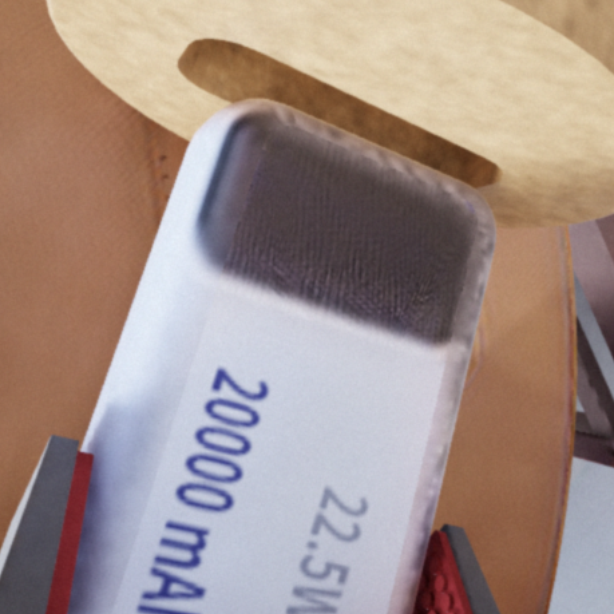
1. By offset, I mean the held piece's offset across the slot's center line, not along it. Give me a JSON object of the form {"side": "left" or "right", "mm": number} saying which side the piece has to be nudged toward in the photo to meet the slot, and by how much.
{"side": "left", "mm": 5}

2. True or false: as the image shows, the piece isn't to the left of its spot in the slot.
True

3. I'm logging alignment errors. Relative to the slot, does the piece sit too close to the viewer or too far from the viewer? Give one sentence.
It sits too far from the viewer.

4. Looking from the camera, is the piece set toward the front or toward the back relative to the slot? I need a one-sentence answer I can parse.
It is set toward the back.

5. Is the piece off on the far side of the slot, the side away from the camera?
Yes
